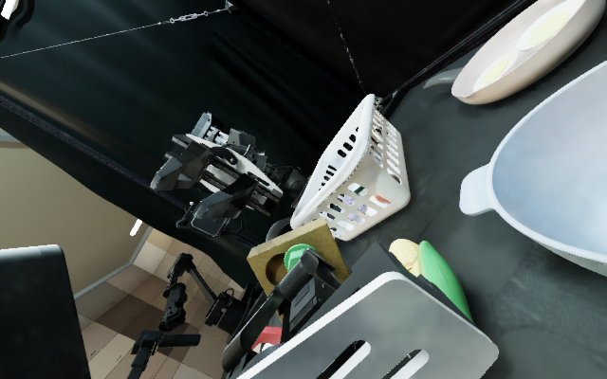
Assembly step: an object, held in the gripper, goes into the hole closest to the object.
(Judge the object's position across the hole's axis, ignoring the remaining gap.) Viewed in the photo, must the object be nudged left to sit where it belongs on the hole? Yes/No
Yes
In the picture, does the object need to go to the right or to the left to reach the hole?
It needs to go to the left.
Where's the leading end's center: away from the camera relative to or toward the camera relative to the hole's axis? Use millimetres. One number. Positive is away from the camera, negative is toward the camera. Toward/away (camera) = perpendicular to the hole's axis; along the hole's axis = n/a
-15.9
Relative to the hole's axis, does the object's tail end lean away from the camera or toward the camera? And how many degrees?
Away, 5°
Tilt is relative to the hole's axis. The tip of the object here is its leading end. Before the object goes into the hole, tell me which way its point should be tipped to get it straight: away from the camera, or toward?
Away
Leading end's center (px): [302, 259]
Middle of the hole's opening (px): [284, 271]
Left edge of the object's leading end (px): [284, 258]
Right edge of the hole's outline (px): [303, 271]
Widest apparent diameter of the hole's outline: 39 px
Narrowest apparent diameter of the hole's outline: 35 px
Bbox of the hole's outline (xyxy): [265, 253, 303, 288]
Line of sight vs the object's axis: 34°
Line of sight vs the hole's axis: 33°
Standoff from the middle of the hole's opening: 4.6 mm
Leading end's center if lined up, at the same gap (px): [284, 273]
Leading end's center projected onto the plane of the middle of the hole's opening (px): [302, 257]
